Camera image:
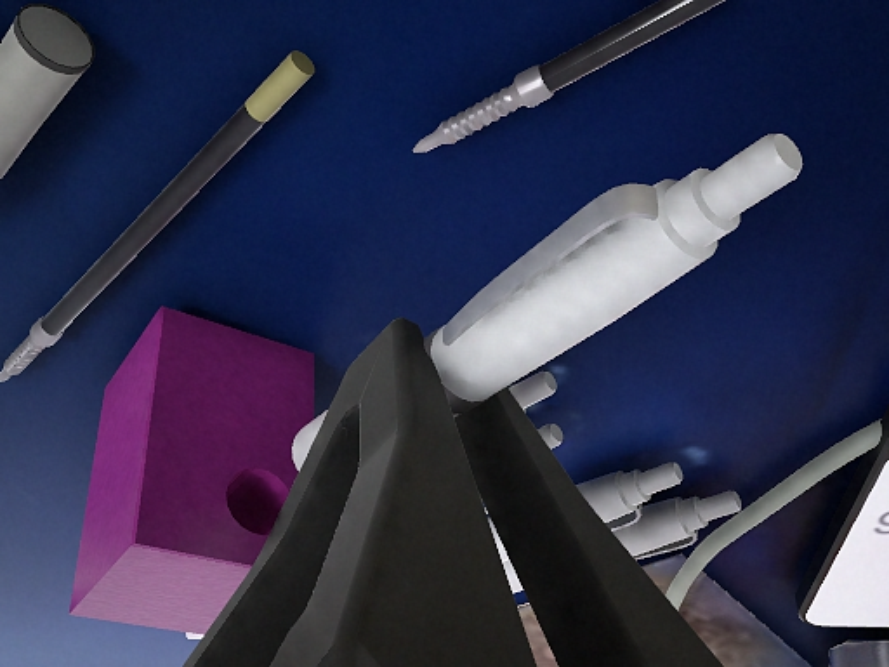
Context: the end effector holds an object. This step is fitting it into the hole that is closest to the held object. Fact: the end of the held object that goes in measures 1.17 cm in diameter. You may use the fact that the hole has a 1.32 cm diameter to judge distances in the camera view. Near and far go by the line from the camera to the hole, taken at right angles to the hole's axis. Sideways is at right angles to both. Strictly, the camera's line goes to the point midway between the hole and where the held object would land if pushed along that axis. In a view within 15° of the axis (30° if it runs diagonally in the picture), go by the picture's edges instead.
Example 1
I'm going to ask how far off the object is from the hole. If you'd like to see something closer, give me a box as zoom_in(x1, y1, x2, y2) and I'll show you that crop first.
zoom_in(180, 380, 410, 610)
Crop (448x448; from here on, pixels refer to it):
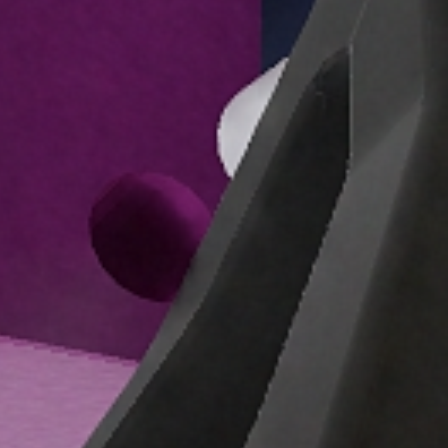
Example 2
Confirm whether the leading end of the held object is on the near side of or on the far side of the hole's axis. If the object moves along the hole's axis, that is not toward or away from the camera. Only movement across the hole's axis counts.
Far side
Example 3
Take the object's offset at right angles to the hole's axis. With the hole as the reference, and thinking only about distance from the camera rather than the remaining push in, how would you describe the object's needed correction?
Closer to the camera
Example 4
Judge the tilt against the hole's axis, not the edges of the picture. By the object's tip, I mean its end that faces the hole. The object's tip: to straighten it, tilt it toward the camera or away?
Toward, by 7°.
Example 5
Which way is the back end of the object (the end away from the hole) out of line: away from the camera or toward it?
Toward it
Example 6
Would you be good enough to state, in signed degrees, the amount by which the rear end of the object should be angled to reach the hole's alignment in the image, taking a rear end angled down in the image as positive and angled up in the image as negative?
-5°
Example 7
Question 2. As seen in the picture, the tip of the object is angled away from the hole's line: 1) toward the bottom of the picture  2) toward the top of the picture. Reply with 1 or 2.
2
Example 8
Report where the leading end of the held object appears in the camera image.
(277, 146)
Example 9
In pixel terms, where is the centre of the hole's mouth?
(155, 235)
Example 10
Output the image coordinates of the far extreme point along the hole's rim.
(197, 196)
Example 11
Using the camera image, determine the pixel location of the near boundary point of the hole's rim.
(110, 278)
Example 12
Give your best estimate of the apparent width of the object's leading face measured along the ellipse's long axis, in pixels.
133 px
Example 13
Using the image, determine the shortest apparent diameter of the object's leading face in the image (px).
110 px
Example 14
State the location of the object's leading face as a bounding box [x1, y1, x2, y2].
[218, 84, 335, 210]
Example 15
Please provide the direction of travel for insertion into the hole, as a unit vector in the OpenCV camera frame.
[-0.56, 0.53, 0.64]
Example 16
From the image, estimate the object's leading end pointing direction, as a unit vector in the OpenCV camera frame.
[-0.56, 0.40, 0.73]
